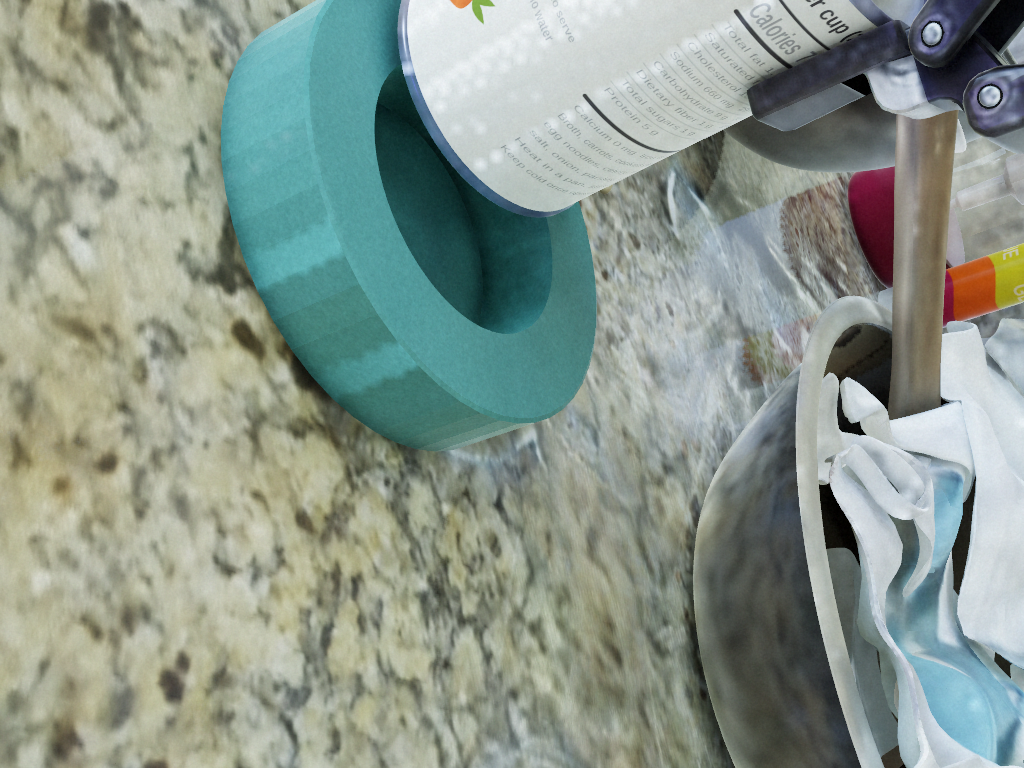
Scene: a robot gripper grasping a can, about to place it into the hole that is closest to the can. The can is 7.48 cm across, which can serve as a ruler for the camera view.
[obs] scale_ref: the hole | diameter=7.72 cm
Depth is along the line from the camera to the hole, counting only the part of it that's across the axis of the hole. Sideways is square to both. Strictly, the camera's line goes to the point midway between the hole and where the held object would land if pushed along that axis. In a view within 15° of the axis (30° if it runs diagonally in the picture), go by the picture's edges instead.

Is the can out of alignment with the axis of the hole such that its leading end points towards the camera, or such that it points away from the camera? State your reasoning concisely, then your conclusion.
If it were straight, the can would be seen about 63° from end-on
It's seen about 56° from end-on
Its rear end leans 63 - 56 = 7° towards the camera, so its leading end points away from the camera
Answer: away

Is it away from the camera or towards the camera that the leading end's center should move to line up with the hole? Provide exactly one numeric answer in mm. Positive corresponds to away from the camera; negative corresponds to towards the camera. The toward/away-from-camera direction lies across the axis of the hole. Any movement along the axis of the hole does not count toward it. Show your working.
Leading end at (498,89), hole at (470,196)
Gap along the axis ≈ 9.8 mm
Pushed straight in, it lands at (470,103)
Its miss has a component of 38.9 px away from the camera
Scale that way ≈ 1.77 px/mm
Offset = 38.9 / 1.77 = 22.0 mm
Answer: -22.0

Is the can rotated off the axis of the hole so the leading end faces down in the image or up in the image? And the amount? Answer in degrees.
down, 3 deg

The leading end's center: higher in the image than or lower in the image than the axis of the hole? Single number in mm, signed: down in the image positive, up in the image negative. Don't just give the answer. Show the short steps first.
Leading end at (498,89), hole at (470,196)
Gap along the axis ≈ 9.8 mm
Pushed straight in, it lands at (470,103)
Its miss has a component of 83.3 px up in the image
Scale that way ≈ 3.73 px/mm
Offset = 83.3 / 3.73 = 22.3 mm
Answer: -22.3

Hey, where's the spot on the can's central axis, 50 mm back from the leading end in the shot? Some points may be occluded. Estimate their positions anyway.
(641,5)

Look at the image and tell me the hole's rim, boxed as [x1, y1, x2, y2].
[375, 60, 552, 333]

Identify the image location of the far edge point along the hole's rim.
(528,164)

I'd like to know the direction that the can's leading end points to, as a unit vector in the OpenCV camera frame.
[-0.73, 0.29, 0.62]

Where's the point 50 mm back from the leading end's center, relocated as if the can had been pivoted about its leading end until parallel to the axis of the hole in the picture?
(655,11)

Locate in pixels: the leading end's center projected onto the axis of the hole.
(499,182)
